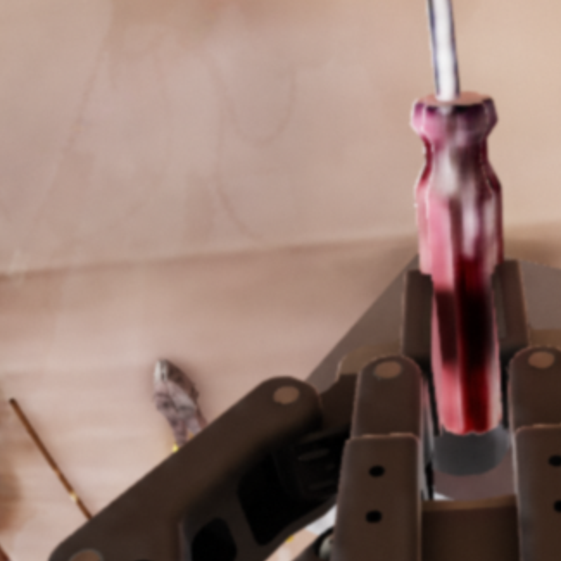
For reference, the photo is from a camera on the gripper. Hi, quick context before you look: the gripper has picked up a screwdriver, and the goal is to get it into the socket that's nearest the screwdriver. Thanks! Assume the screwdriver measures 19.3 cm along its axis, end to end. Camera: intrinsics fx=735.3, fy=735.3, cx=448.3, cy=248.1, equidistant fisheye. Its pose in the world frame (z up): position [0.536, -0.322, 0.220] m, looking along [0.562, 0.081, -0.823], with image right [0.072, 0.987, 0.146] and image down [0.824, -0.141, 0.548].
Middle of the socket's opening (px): [465, 442]
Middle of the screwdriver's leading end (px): [470, 419]
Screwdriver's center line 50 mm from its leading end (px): [459, 243]
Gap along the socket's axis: 3.0 mm
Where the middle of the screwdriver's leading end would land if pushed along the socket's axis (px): [471, 426]
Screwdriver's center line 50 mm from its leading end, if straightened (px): [458, 264]
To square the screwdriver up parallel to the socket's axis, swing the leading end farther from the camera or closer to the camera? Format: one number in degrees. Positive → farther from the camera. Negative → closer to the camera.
11
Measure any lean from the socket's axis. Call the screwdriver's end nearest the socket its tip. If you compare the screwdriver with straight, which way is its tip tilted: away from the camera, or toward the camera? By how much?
Toward the camera, 11 degrees
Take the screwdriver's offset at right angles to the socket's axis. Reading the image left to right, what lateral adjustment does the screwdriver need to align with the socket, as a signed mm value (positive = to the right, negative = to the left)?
-1.9 mm
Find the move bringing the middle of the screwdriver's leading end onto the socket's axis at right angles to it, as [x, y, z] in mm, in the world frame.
[0.0, -2.4, 5.1]
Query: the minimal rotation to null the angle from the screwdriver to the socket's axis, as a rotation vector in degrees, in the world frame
[0, 11, 2]
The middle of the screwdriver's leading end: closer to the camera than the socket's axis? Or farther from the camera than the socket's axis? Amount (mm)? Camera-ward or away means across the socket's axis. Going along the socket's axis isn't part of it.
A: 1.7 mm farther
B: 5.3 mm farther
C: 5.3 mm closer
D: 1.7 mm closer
B
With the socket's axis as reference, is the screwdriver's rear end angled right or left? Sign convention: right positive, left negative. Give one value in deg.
1
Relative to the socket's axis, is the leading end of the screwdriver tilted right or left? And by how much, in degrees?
Left, 1 deg
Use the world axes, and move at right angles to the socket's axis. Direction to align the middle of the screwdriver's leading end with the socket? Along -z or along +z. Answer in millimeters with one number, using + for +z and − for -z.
5.1
